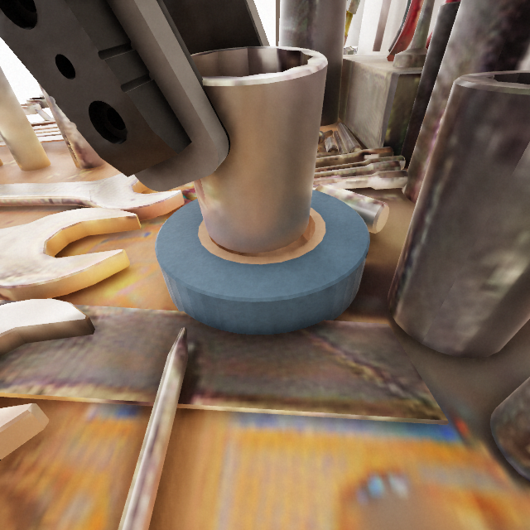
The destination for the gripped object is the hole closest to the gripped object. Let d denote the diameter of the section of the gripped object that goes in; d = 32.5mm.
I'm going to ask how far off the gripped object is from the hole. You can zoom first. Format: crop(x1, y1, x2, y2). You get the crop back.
crop(120, 0, 420, 300)
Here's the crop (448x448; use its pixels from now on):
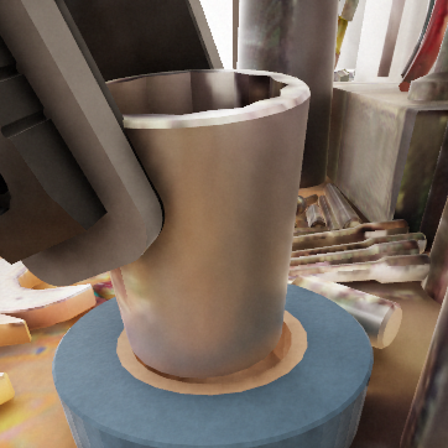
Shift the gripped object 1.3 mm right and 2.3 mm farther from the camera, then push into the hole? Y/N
No. Swing the gripped object's upper end 7° farther from the camera, pivoting on its leading end. Then make that move, and guide it straight in.
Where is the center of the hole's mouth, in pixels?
(211, 336)
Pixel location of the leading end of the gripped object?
(204, 325)
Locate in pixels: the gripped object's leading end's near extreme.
(207, 378)
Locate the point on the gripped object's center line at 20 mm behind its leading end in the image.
(197, 232)
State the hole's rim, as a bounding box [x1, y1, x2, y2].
[131, 300, 291, 384]
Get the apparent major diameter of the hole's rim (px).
160
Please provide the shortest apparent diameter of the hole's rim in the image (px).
83
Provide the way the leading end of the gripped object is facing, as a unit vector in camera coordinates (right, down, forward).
[0.04, 0.69, 0.72]
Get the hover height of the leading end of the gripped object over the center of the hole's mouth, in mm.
4.0
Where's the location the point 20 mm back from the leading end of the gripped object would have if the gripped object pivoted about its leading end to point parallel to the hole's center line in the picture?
(199, 226)
